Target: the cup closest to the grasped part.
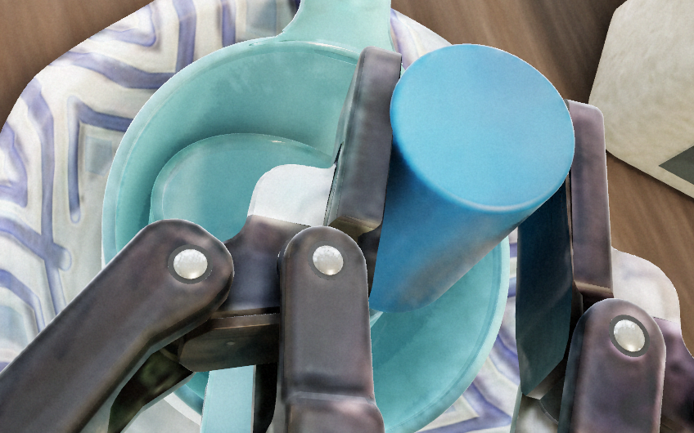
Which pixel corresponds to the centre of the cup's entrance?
[319, 227]

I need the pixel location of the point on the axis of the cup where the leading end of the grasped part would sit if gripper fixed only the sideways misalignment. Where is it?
[322, 224]

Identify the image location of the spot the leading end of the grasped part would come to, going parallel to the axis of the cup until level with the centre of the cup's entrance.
[385, 247]

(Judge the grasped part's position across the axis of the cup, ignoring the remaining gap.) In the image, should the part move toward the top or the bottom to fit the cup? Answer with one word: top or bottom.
top

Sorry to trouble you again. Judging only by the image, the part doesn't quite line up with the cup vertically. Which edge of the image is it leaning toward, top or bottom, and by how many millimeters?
Bottom, 3.3 mm

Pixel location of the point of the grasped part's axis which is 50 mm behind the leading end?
[467, 146]

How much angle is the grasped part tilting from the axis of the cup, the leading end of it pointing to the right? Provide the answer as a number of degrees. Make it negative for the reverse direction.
5

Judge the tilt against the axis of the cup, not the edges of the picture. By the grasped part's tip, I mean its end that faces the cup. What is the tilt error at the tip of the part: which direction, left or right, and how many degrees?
Right, 5°

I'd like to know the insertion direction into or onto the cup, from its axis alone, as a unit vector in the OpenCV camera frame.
[-0.26, 0.38, 0.89]

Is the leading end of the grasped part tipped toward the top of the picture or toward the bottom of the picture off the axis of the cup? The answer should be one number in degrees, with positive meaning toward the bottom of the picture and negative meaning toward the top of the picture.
5

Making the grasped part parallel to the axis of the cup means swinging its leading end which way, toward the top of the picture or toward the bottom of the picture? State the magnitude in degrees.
up, 5°

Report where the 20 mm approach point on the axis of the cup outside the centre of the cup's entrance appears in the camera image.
[349, 200]

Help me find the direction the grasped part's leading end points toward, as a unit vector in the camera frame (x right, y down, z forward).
[-0.17, 0.46, 0.87]

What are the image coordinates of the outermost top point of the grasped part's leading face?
[384, 178]

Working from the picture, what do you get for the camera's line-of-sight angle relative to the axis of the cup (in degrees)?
23°

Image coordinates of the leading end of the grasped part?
[388, 244]

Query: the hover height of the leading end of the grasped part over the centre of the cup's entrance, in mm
2.3 mm

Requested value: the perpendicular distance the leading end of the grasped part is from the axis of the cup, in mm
15.1 mm

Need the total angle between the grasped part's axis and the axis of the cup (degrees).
7°
